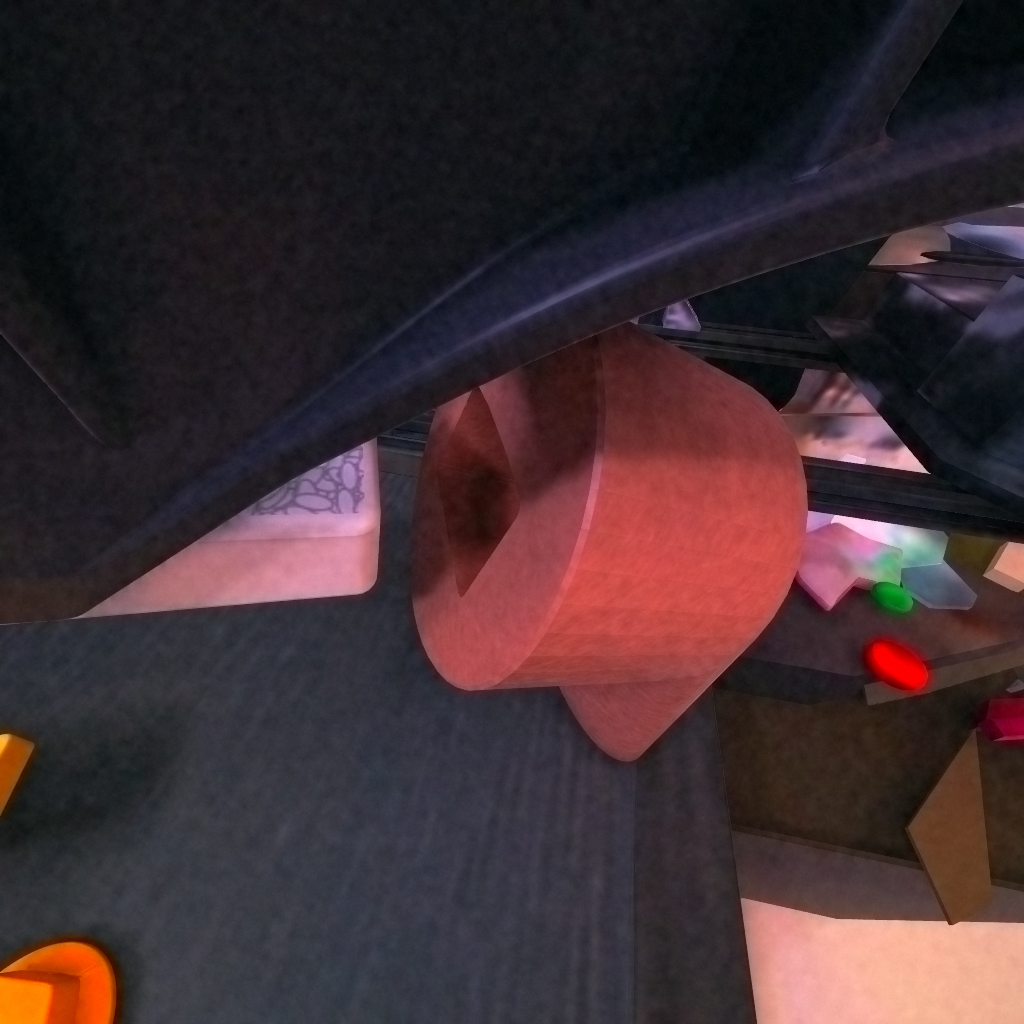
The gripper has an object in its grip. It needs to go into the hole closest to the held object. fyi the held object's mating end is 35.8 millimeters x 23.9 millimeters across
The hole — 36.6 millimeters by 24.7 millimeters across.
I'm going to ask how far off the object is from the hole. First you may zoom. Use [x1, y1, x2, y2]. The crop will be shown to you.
[250, 330, 660, 740]
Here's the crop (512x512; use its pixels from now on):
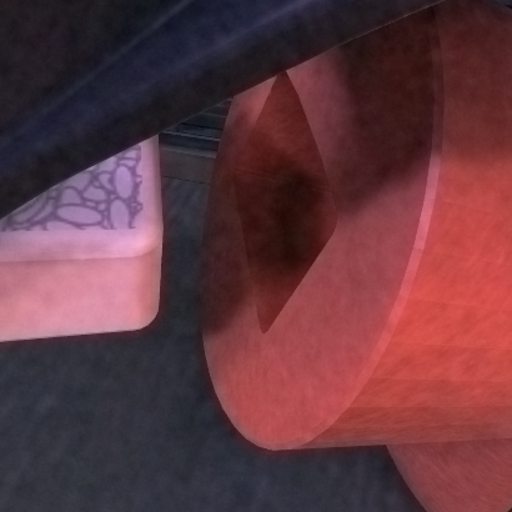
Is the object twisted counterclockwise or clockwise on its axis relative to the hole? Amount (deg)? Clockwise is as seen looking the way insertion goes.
Clockwise, 12°
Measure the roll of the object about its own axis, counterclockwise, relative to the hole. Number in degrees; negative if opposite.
-12
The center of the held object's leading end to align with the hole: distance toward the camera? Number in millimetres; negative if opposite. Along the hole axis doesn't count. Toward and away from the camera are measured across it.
1
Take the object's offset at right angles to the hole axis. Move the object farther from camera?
No
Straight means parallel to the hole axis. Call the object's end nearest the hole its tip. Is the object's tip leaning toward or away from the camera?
It's leaning toward the camera.
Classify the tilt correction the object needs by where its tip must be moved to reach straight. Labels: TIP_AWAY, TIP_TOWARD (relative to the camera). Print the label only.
TIP_AWAY
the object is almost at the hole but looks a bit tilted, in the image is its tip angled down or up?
its tip is angled up.
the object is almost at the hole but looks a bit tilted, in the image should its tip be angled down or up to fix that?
its tip should be angled down.
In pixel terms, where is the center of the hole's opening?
(274, 190)
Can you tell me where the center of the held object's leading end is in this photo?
(157, 176)
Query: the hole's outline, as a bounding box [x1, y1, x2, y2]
[231, 59, 343, 339]
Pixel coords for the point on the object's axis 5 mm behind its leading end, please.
(117, 176)
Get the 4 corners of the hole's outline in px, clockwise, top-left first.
(284, 59), (343, 217), (261, 339), (231, 173)
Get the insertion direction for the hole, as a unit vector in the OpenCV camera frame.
[0.86, 0.16, 0.48]
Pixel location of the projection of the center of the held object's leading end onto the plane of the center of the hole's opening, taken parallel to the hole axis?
(270, 199)
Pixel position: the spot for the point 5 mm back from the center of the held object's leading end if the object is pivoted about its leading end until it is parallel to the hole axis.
(118, 168)
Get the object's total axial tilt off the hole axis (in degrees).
14°
